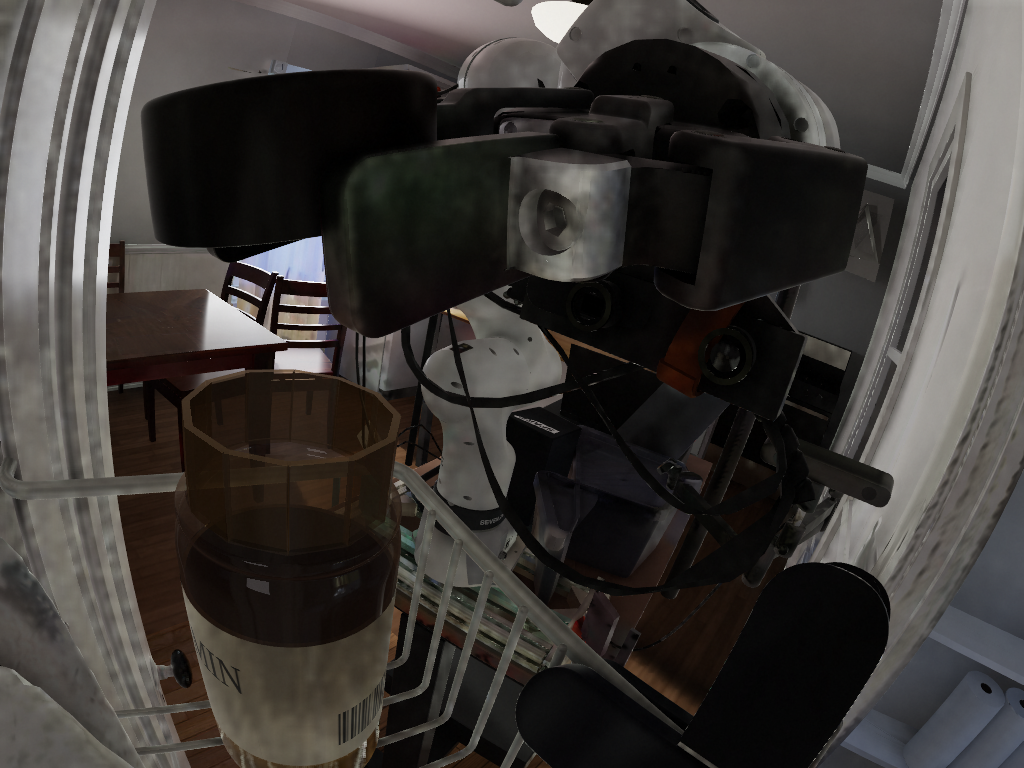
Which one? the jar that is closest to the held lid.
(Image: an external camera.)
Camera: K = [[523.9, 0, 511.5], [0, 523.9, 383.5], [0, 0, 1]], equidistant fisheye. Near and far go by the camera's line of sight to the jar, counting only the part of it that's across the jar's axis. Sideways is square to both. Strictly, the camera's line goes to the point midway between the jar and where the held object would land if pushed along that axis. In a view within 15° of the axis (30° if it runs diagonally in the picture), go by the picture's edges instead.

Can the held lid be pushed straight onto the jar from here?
No. Tilt the held lid's rear end 13.8 degrees to the right and 8.0 degrees away from the viewer, pivoting on its bottom. Shift the held lid 3.3 mm to the right and 1.4 mm toward the viewer. Then slide it straight on.
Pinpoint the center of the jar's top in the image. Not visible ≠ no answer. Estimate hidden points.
(292, 407)
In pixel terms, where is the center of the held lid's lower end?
(294, 207)
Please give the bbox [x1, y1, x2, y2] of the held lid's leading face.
[154, 183, 436, 248]
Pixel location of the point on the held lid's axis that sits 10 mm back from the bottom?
(290, 144)
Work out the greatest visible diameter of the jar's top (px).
219 px
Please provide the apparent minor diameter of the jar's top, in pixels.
95 px
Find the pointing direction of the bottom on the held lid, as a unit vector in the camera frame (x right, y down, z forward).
[-0.04, 0.86, 0.51]
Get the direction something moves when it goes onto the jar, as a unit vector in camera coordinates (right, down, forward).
[-0.22, 0.93, 0.31]
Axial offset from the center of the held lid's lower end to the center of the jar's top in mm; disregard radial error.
33.0 mm
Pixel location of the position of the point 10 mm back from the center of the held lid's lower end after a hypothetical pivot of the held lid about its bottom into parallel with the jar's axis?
(306, 144)
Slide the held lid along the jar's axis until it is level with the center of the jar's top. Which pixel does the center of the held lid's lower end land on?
(273, 403)
